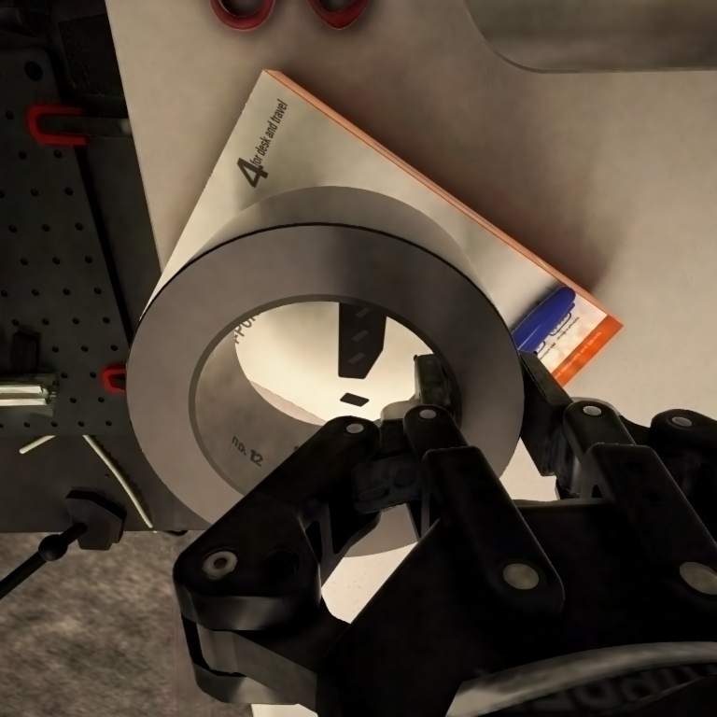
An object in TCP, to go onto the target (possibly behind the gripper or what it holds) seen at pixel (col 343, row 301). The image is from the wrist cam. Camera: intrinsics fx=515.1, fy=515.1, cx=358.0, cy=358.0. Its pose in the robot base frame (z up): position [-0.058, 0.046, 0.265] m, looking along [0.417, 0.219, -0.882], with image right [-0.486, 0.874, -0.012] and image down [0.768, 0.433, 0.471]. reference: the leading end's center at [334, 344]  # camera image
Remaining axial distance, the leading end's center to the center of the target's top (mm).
49 mm
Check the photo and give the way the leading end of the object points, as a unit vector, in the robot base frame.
[-0.01, 0.00, -1.00]
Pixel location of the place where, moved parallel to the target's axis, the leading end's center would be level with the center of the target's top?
[340, 297]
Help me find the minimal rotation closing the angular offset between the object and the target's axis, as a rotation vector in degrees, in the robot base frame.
[0, 0, 0]
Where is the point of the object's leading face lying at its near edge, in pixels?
[351, 186]
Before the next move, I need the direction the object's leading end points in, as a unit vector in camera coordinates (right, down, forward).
[0.02, -0.48, 0.88]
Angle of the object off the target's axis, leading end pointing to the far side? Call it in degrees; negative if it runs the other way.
-0.3
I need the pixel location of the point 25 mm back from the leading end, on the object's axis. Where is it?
[330, 378]
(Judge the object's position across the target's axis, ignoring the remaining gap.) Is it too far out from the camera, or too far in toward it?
Too far in toward the camera, 1 mm.
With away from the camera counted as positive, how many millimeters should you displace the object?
1 mm
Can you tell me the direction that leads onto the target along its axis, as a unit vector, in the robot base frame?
[0.00, 0.00, -1.00]
